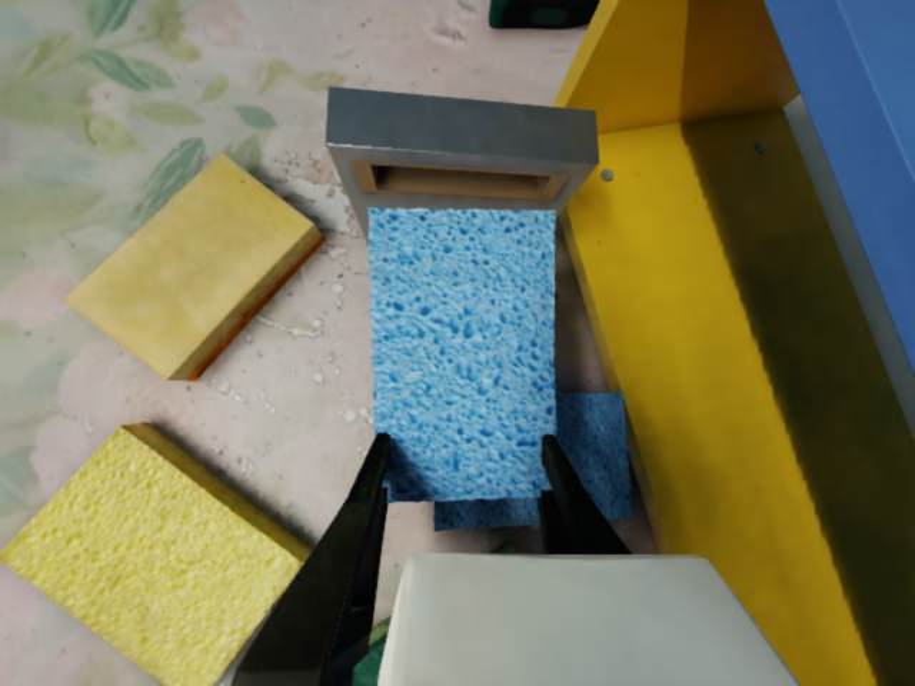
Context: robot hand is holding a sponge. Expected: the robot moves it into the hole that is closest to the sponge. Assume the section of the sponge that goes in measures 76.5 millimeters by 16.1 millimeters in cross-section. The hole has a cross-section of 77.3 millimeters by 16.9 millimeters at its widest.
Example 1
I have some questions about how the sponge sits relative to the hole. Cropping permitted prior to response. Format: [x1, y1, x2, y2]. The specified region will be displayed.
[130, 90, 660, 620]
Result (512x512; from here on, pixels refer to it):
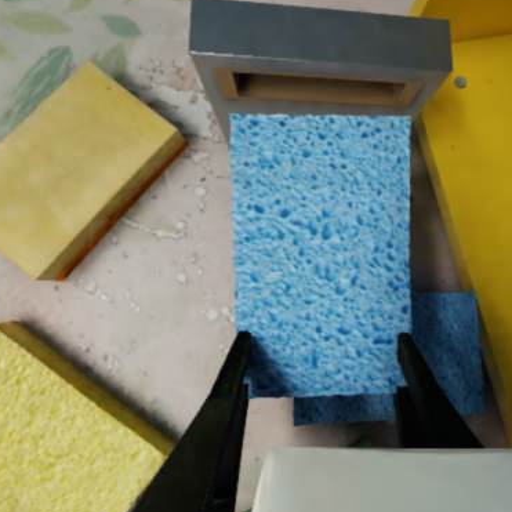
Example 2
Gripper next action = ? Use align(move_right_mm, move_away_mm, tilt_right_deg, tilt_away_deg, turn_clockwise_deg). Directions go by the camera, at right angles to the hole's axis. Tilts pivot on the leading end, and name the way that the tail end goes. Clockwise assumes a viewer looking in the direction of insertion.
align(0.1, 3.9, 0, -9, 4)
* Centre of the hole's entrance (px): [320, 90]
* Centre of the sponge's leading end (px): [320, 120]
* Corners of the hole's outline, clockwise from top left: [231, 71], [407, 83], [393, 105], [238, 96]
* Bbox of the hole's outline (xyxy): [231, 71, 407, 105]
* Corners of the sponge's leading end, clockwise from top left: [228, 113], [411, 113], [398, 127], [237, 127]
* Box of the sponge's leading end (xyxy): [228, 113, 411, 127]
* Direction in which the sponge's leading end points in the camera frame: [-0.02, -1.00, -0.02]
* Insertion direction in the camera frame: [-0.01, -0.99, 0.13]
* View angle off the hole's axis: 55°
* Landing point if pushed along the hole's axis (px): [319, 84]
